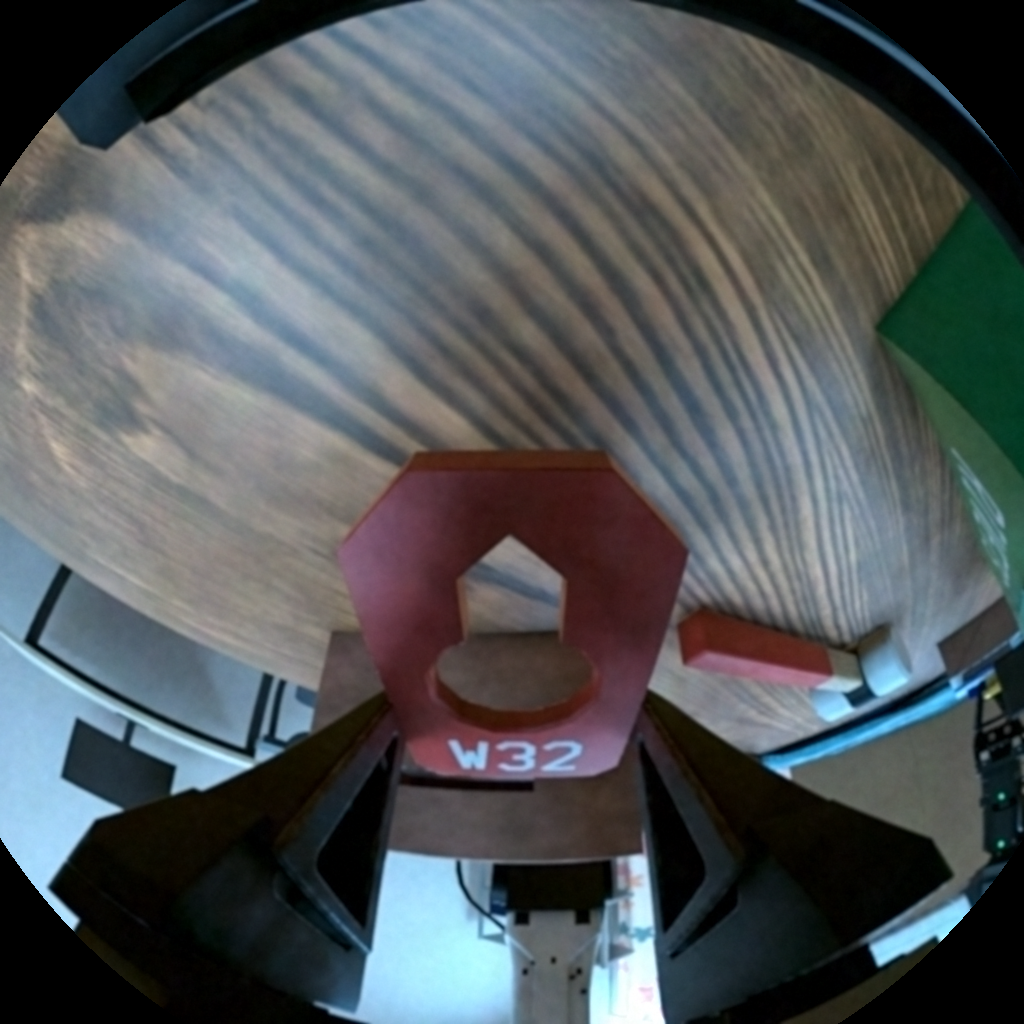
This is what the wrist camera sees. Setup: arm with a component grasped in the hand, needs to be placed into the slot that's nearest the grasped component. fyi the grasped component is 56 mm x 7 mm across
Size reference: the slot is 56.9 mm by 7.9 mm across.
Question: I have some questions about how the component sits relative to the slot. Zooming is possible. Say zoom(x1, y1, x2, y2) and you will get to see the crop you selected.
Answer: zoom(260, 330, 890, 960)
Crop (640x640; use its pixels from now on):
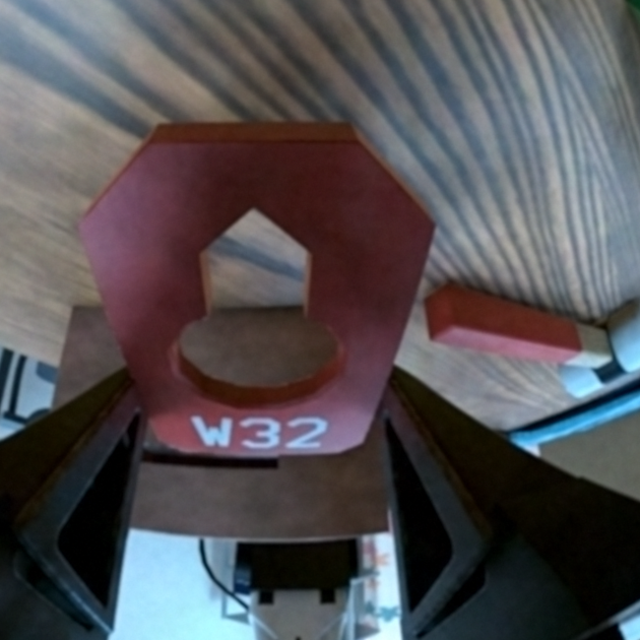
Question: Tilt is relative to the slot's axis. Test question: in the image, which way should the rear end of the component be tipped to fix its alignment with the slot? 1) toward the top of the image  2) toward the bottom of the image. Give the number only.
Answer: 2
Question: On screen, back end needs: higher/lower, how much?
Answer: Lower, 17°
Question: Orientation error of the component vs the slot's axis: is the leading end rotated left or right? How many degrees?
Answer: Left, 4 degrees
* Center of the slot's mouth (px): [199, 457]
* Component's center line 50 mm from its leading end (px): [258, 339]
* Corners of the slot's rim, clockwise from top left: [126, 441], [278, 448], [278, 469], [124, 460]
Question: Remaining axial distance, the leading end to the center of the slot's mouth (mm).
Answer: Unclear when looking along the axis: about 18 to 36 mm. A side view would help.
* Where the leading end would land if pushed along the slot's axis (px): [268, 455]
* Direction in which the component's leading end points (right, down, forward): [0.02, 0.86, 0.51]
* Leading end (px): [260, 443]
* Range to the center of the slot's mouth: 16.4 cm
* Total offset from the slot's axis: 25.1 mm
